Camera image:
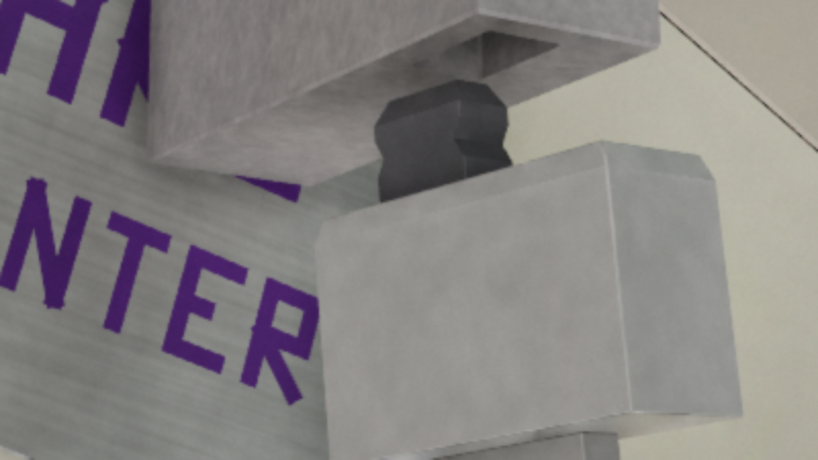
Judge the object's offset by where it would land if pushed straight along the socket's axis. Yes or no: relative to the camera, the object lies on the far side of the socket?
Yes
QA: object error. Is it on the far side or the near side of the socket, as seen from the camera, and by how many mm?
Far side, 1.8 mm
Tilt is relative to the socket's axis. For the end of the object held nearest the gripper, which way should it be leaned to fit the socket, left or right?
left
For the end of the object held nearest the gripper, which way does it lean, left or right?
right
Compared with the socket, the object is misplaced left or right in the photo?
Left
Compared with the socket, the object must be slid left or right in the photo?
Right
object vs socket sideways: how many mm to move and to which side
5.4 mm, right
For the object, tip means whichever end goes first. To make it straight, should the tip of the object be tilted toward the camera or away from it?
The tip should be tilted 2° away from the camera.
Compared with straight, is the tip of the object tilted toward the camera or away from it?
The tip is tilted 2° toward the camera.
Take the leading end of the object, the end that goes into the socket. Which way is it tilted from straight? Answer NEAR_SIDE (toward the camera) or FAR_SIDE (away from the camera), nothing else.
NEAR_SIDE
